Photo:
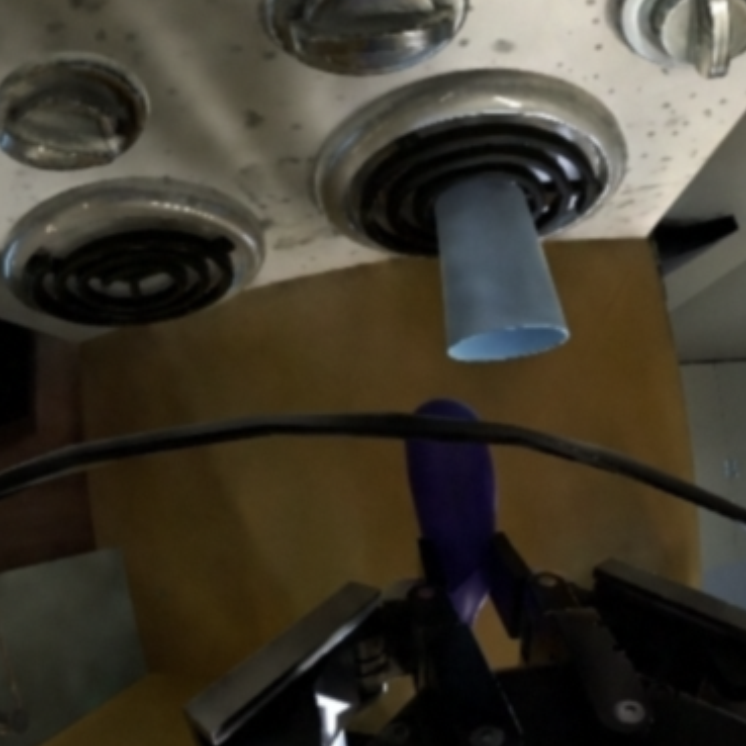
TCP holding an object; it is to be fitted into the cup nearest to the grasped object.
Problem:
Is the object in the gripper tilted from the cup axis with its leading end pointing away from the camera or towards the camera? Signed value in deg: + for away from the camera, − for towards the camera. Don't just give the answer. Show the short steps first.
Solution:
If it were straight, the object would be seen about 82° from end-on
It's seen about 67° from end-on
Its tail end leans 82 - 67 = 15° towards the camera, so its leading end points away from the camera
=> 15
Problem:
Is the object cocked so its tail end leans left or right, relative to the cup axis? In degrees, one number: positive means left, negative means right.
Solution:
-2
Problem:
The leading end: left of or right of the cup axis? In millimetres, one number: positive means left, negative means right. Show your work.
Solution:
Leading end at (437, 401), cup at (508, 344)
Gap along the axis ≈ 19.0 mm
Pushed straight in, it lands at (430, 353)
Its miss has a component of 78.3 px left
Scale that way ≈ 2.58 px/mm
Offset = 78.3 / 2.58 = 30.3 mm
=> 30.3
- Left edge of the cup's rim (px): (449, 353)
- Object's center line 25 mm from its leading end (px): (448, 463)
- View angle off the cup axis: 76 degrees
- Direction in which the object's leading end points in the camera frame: [-0.13, -0.97, 0.22]
